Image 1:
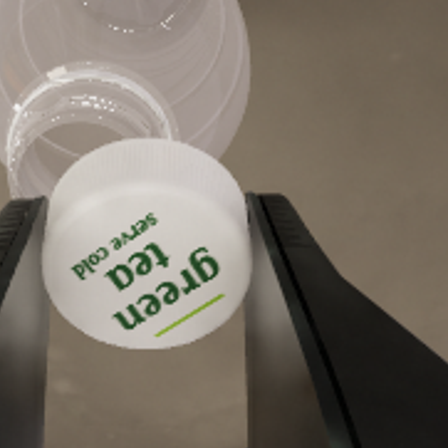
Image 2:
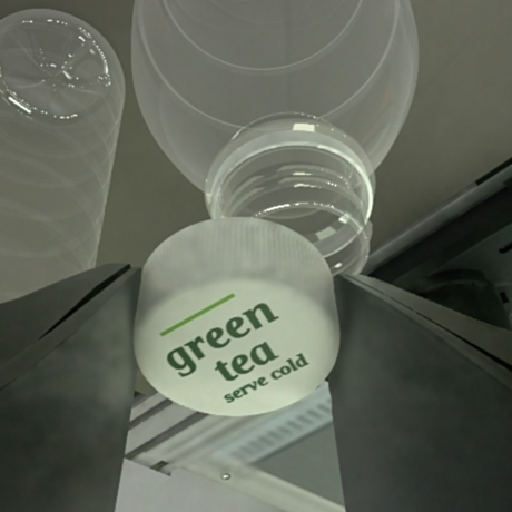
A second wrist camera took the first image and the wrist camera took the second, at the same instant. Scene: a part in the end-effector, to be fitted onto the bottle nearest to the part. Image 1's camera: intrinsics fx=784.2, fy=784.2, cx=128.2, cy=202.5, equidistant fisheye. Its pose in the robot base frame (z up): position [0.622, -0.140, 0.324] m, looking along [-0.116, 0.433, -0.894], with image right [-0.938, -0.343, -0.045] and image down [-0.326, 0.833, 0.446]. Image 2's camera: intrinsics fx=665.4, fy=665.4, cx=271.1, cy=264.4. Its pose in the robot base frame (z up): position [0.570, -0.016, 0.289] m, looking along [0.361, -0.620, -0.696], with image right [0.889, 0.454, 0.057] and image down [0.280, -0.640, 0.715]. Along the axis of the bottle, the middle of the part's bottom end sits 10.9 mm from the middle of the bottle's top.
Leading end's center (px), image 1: [147, 225]
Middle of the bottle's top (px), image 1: [82, 184]
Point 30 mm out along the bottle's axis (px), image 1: [60, 283]
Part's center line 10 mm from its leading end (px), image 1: [147, 265]
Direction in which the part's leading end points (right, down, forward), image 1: [0.02, -0.55, 0.84]
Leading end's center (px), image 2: [236, 296]
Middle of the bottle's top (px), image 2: [297, 256]
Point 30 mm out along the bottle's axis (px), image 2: [315, 407]
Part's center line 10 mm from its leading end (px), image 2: [237, 341]
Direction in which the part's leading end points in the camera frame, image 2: [-0.05, -0.63, 0.78]
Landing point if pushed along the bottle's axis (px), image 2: [235, 247]
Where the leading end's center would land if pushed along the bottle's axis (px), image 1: [148, 194]

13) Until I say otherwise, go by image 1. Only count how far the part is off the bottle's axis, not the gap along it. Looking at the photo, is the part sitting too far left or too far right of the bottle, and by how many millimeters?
Too far right, 10.9 mm

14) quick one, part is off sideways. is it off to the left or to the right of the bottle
to the right

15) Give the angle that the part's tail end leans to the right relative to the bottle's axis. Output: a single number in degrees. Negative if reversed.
+2

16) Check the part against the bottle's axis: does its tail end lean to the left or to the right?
Right

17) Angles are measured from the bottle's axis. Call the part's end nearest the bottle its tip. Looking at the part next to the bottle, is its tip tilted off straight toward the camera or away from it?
Its tip is tilted off toward the camera.

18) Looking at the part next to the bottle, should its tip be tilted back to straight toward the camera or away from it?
Its tip should be tilted back away from the camera.
